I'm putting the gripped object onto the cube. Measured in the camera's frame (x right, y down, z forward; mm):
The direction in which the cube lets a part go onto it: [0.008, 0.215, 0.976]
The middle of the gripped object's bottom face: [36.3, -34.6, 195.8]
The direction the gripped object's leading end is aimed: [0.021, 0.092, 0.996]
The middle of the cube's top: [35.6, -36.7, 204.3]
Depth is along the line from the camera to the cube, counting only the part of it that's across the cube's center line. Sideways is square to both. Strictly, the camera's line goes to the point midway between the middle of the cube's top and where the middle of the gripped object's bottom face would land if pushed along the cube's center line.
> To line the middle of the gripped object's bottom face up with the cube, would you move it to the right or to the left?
Left
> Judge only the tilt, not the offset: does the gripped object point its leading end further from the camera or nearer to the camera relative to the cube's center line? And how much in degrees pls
Further, 7 deg
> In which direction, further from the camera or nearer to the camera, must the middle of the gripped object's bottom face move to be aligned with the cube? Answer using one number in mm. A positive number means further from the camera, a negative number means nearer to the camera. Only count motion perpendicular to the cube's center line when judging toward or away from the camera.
3.2
